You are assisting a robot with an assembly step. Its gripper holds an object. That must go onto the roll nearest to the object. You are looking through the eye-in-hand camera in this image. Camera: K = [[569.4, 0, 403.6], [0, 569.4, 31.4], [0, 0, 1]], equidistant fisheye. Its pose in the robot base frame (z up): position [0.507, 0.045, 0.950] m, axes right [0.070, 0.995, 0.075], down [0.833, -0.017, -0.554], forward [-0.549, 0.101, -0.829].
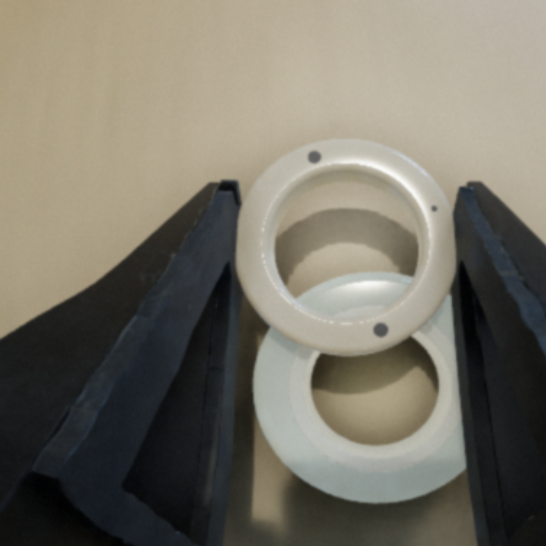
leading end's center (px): (346, 250)
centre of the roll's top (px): (377, 388)
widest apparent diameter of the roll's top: 249 px
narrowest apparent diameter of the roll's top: 231 px
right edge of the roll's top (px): (501, 385)
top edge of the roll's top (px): (378, 270)
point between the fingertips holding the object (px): (345, 211)
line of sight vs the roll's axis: 2.9°
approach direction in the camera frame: [-0.08, 0.55, 0.83]
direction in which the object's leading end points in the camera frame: [-0.07, 0.56, 0.82]
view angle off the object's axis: 12.2°
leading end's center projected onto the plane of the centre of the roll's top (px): (346, 251)
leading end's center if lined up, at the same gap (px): (377, 388)
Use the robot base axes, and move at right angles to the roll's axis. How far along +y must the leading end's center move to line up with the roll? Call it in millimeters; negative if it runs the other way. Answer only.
+4.2
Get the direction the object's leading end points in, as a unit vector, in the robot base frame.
[0.01, 0.00, -1.00]
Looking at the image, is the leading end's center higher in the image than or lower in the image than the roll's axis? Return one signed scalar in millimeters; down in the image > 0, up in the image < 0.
-25.2
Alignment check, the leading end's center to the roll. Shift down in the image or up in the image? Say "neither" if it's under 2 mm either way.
down
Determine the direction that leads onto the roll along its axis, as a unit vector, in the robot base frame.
[0.00, 0.00, -1.00]
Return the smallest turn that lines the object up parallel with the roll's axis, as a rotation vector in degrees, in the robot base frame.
[0, 1, 0]
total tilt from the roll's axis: 0.6°
